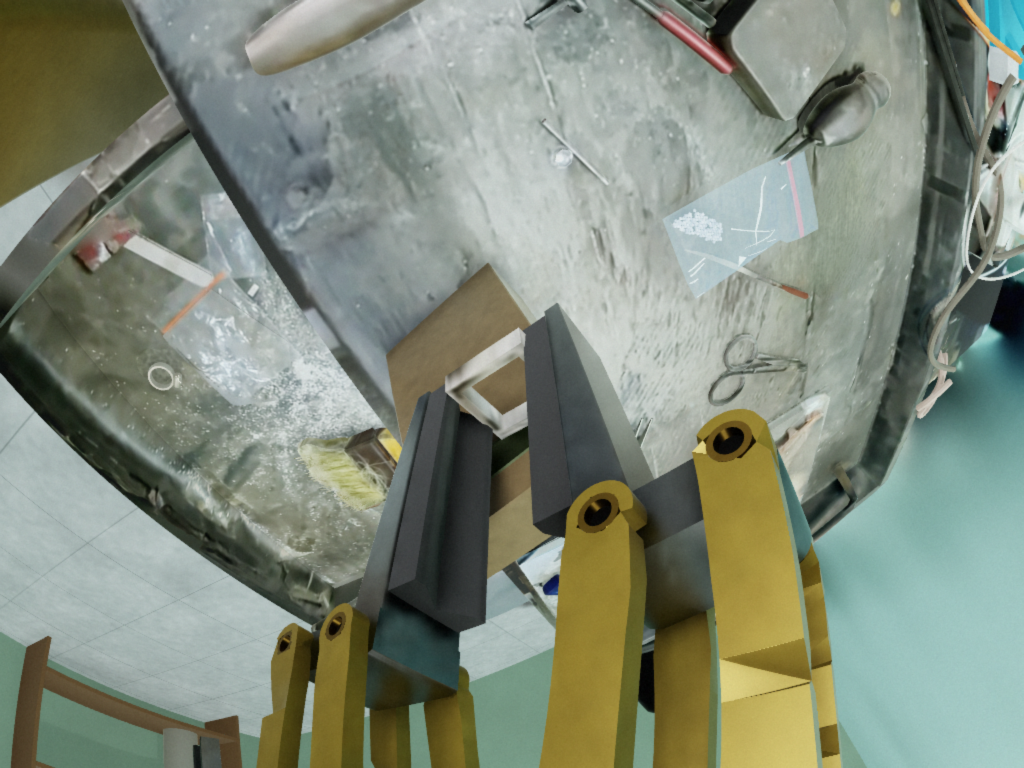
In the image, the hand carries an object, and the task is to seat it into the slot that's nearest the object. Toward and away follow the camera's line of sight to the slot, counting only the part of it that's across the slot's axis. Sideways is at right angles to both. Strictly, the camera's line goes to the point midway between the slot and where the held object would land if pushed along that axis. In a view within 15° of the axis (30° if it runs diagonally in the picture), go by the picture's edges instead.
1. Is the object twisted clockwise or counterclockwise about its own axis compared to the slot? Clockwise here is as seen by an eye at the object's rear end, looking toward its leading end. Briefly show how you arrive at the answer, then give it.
Across its leading end, its midline runs from [501, 432] to [576, 391]
Matched to the slot, that would run from [503, 440] to [572, 382]
So it's rolled about 15° clockwise
Answer: Clockwise
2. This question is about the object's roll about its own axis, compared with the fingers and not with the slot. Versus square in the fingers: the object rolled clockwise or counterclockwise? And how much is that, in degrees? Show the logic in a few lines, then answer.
Across its leading end, its midline runs from [501, 432] to [576, 391]
Square in the fingers, that would run from [501, 435] to [575, 388]
So it's rolled about 5° clockwise
Answer: Clockwise, 5 degrees
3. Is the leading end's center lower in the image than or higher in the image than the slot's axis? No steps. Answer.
Higher
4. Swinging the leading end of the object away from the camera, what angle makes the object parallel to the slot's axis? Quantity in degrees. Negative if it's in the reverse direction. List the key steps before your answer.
If it were straight, the object would be seen about 46° from end-on
It's seen about 47° from end-on
Its rear end leans 47 - 46 = 1° away from the camera, so its leading end points toward the camera
Answer: 1
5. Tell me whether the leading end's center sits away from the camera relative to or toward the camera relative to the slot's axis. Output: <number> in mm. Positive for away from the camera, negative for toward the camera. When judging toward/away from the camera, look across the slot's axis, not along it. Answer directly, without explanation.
-0.7
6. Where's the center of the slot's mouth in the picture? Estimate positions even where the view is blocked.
[508, 447]
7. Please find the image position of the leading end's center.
[537, 412]
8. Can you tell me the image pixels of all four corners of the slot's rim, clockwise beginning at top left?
[466, 466], [544, 404], [556, 425], [473, 489]
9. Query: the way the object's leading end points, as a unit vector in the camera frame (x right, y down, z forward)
[0.60, 0.51, 0.62]
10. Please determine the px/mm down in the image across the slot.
3.3
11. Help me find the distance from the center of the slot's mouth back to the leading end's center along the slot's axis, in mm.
0.5 mm
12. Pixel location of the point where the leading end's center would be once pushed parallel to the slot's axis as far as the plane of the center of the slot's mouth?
[538, 413]
